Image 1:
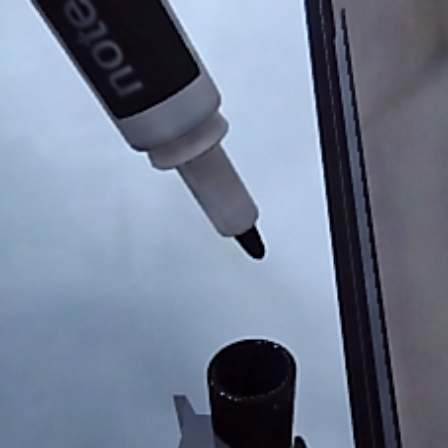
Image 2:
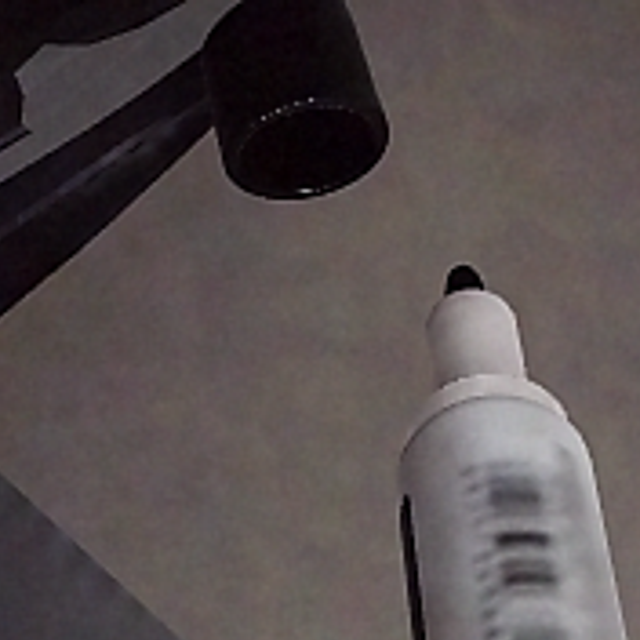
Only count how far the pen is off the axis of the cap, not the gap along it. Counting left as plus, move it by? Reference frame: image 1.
1.5 mm

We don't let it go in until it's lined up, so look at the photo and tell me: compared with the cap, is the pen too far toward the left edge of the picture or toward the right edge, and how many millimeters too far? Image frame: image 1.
Toward the right edge, 1.5 mm

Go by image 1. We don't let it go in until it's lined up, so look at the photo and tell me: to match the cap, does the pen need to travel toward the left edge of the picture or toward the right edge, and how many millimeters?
Toward the left edge, 1.5 mm

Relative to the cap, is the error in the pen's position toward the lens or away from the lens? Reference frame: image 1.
Away from the lens

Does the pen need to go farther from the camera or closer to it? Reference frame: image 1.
Closer to the camera, by 9.5 mm.

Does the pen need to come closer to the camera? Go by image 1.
Yes.

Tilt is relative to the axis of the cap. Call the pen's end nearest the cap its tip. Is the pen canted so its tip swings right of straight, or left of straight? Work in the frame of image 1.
Right

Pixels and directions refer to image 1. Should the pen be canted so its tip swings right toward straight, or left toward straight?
Left
